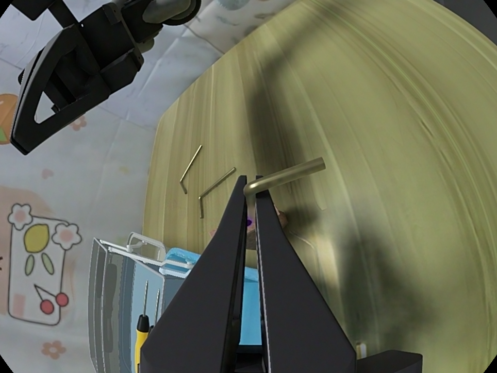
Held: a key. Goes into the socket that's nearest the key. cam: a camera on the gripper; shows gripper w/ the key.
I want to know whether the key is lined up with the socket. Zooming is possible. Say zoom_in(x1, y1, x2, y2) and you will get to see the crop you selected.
zoom_in(210, 150, 310, 250)
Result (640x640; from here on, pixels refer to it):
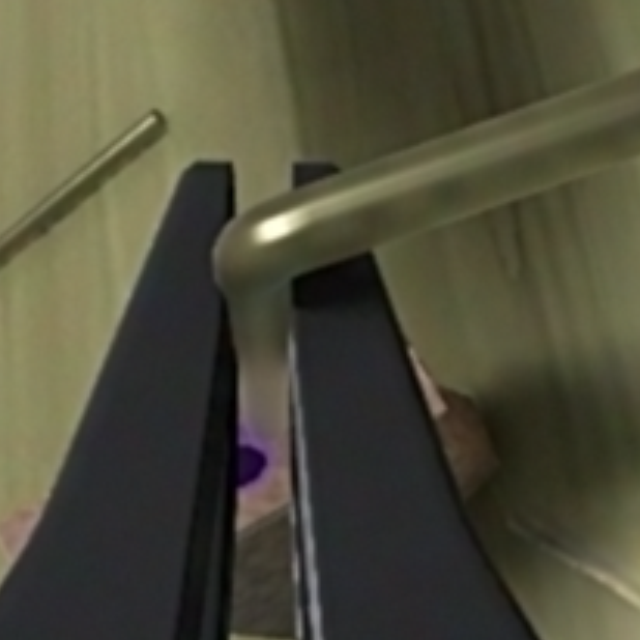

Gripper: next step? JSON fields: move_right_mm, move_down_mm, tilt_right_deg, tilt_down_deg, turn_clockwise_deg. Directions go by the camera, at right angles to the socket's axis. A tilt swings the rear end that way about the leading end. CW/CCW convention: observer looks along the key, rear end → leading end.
{"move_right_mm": -3.6, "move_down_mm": 3.5, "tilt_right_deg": -1, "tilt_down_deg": 2, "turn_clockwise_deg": 0}
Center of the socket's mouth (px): (234, 456)
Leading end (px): (267, 421)
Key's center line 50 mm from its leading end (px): (264, 323)
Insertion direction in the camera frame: [0.03, 0.23, 0.97]

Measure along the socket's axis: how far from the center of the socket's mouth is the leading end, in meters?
Hard to tell when looking along the axis: probably 0.0000 to 0.0080 m. A look from the side would help.
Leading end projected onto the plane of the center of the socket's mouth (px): (267, 424)
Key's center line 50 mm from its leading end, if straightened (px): (257, 353)
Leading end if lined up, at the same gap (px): (233, 453)
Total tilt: 2°
